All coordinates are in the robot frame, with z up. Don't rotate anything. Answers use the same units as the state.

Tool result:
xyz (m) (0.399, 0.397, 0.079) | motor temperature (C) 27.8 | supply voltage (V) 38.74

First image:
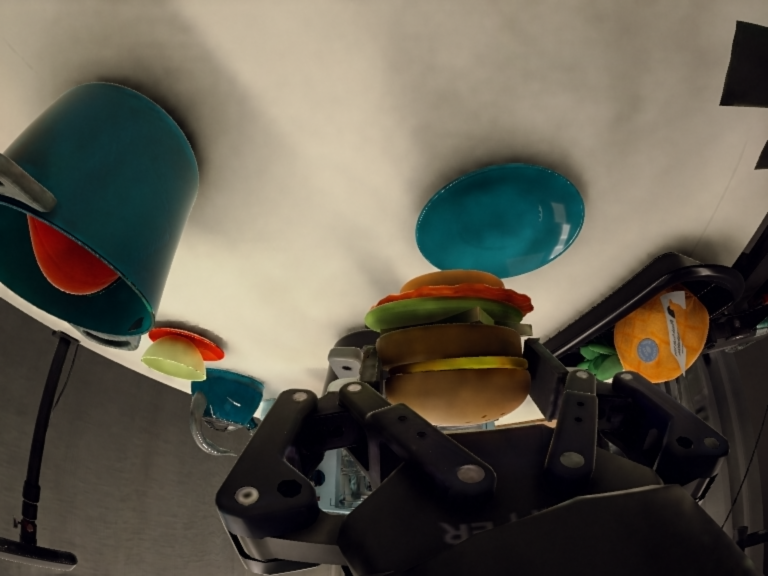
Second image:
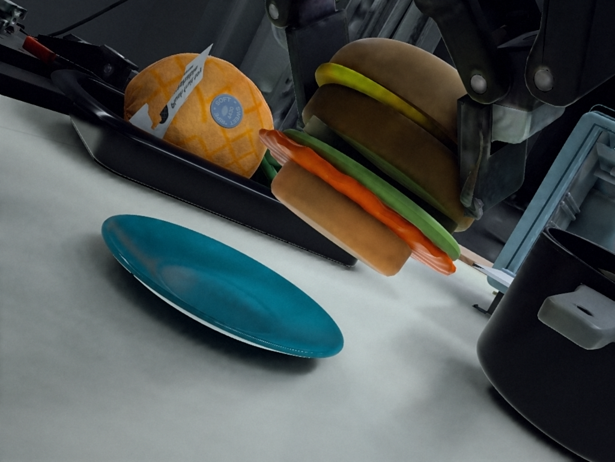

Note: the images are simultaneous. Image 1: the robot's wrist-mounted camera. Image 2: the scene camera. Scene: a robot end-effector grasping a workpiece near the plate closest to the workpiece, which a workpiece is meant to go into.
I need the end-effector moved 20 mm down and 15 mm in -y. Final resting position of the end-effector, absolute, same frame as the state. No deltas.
(0.399, 0.382, 0.059)
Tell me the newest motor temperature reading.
27.8 C
